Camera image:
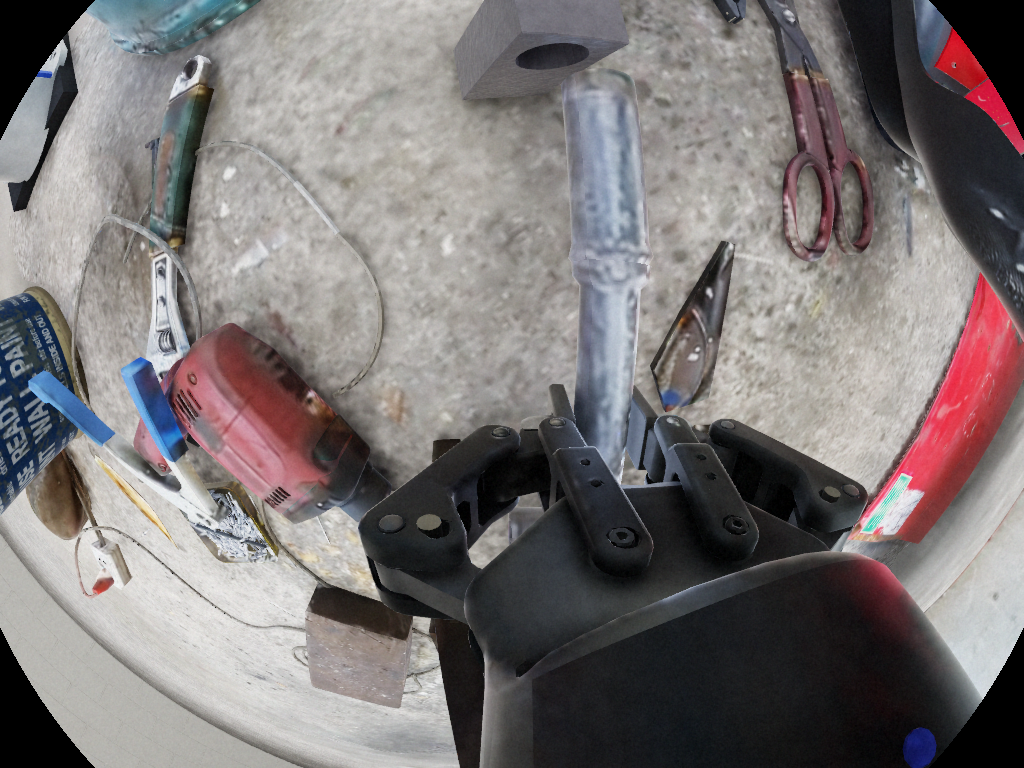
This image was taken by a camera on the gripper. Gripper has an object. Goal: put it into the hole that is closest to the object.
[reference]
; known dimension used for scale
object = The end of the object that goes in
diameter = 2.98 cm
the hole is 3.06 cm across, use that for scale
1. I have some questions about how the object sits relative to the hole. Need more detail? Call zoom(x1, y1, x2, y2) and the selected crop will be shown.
zoom(380, 0, 820, 440)
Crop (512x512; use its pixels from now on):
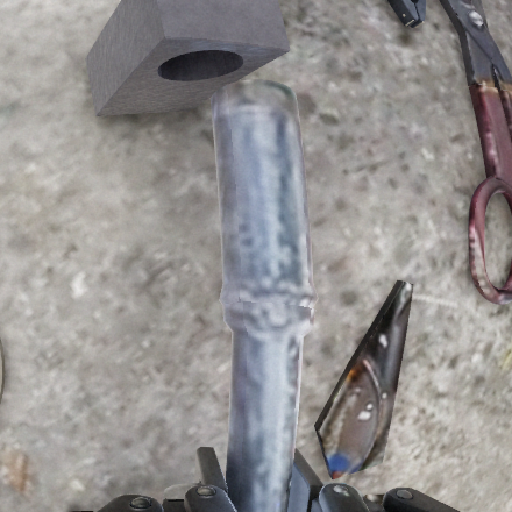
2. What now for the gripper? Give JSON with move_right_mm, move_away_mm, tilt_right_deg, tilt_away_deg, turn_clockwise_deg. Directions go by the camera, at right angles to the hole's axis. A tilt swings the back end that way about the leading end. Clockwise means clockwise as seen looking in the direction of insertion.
{"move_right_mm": -15.6, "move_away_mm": 0.4, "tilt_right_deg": 4, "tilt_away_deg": 13, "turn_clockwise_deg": 0}
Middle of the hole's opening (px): (200, 66)
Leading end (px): (253, 100)
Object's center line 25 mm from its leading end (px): (260, 162)
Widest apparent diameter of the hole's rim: 88 px
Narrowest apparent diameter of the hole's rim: 29 px
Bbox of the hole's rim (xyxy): [156, 49, 244, 81]
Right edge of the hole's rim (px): (244, 60)
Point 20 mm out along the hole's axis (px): (210, 115)
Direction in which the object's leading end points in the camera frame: [-0.05, -0.97, -0.24]
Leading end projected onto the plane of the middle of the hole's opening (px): (245, 60)
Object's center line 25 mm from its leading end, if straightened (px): (265, 166)
